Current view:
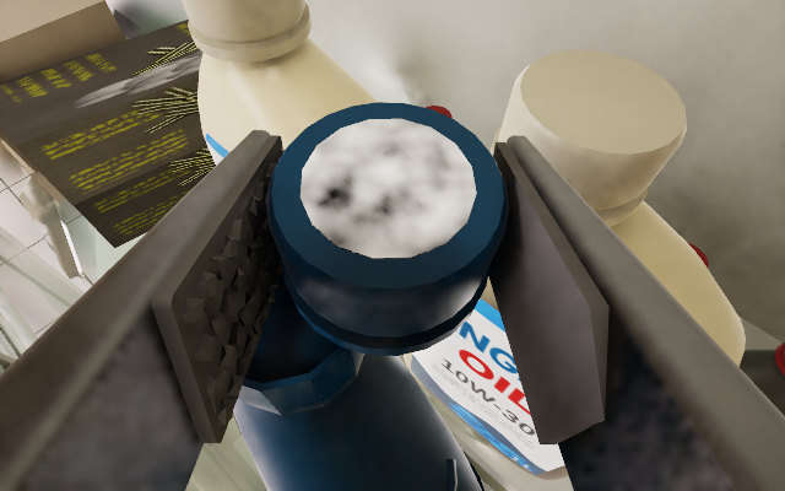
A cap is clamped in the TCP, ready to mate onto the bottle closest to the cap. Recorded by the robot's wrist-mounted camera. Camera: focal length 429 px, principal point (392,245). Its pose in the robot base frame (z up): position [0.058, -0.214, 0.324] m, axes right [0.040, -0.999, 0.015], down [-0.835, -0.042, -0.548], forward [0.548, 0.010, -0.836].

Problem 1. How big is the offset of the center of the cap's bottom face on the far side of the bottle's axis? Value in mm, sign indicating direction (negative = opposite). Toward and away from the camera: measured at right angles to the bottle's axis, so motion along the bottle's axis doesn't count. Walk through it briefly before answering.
Leading end at (386,256), bottle at (278,301)
Gap along the axis ≈ 4.9 mm
Pushed straight on, it lands at (386,268)
Its miss has a component of 9.4 px farther from the camera
Scale that way ≈ 4.12 px/mm
Offset = 9.4 / 4.12 = 2.3 mm
Answer: 2.3
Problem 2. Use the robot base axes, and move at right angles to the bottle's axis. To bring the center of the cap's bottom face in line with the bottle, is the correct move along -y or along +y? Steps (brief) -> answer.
Move right ≈ -23.7 mm, along [0.29, -0.96, 0.00]
Move farther from the camera ≈ -2.3 mm, along [0.96, 0.29, 0.00]
y: -23.7 × -0.96 + -2.3 × 0.29 = 22.1 mm
Answer: +y
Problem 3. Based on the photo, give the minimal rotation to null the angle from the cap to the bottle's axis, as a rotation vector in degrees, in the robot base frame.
[-1, 3, 0]
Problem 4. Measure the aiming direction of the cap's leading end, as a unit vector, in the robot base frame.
[0.06, 0.01, -1.00]
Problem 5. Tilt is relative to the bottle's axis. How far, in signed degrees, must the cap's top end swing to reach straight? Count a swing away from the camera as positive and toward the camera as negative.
+3°
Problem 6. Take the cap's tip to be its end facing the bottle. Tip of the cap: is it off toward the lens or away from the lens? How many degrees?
Away from the lens, 3°
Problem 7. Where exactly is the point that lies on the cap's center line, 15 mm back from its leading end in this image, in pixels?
(387,216)
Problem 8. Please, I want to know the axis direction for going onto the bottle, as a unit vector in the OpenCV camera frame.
[-0.01, 0.55, 0.84]
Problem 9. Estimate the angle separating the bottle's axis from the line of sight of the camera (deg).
29
